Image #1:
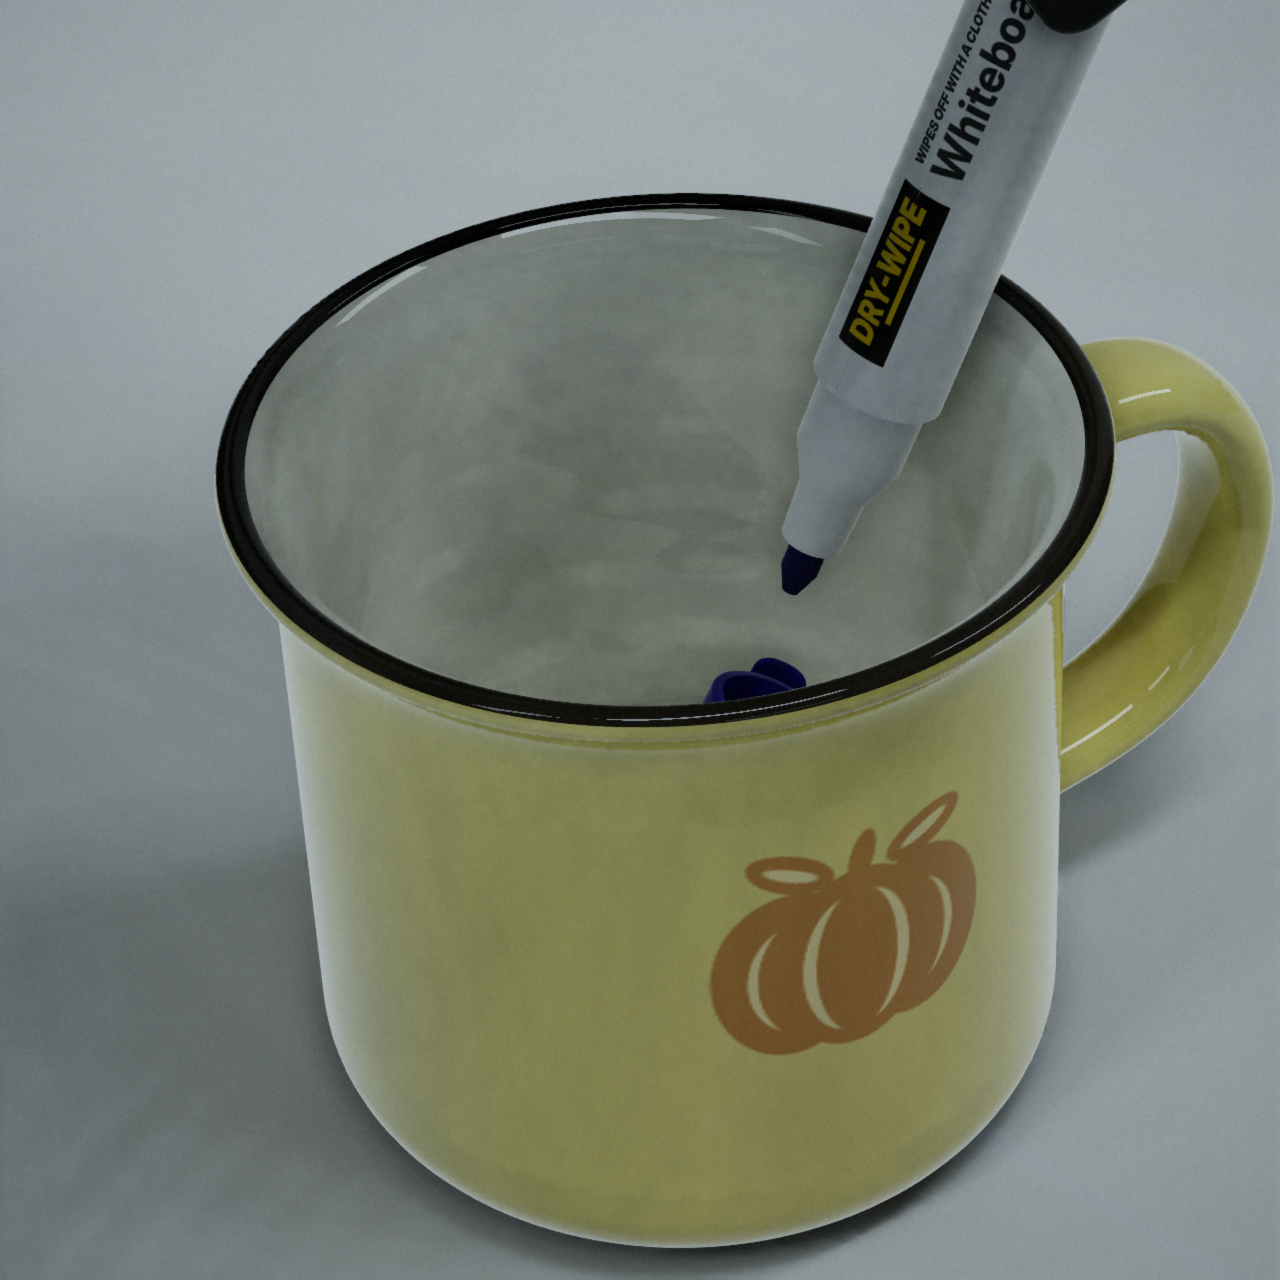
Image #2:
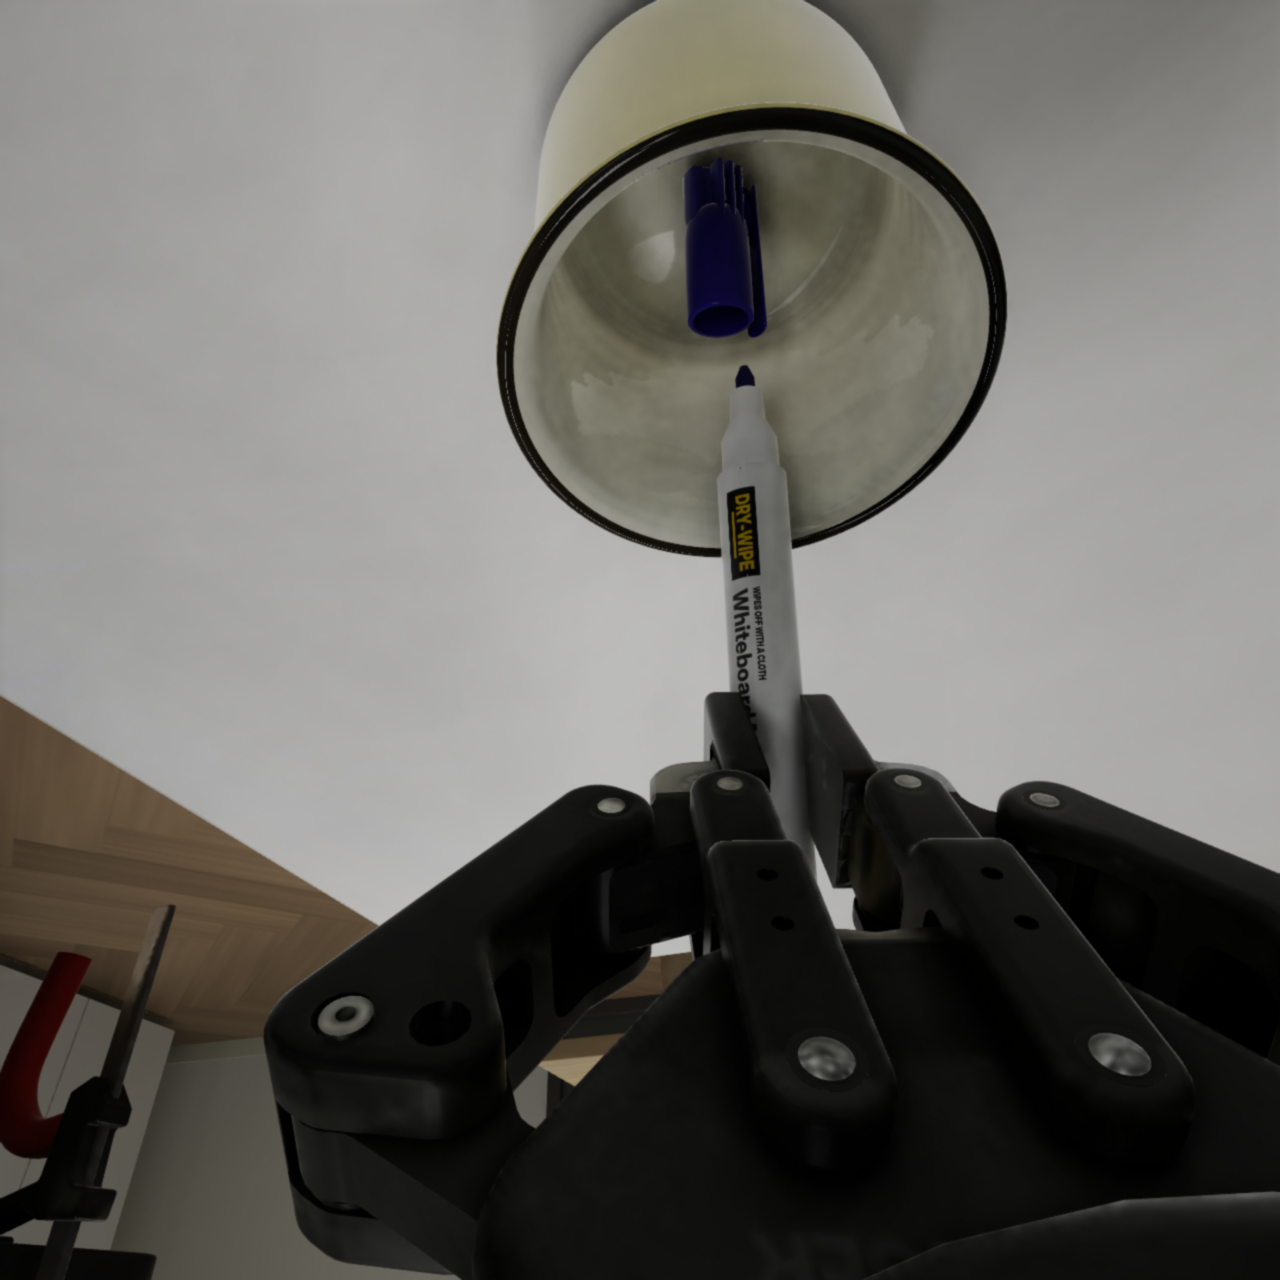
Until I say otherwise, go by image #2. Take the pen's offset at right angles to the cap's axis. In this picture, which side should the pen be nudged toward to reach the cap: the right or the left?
It should be nudged toward the left.

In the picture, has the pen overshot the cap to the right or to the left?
It has overshot to the right.

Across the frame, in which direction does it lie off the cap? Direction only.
right

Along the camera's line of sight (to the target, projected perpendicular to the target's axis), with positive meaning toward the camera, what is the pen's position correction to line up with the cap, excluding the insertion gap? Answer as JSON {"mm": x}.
{"mm": -2.5}

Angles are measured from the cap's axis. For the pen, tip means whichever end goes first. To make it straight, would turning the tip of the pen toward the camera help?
Yes
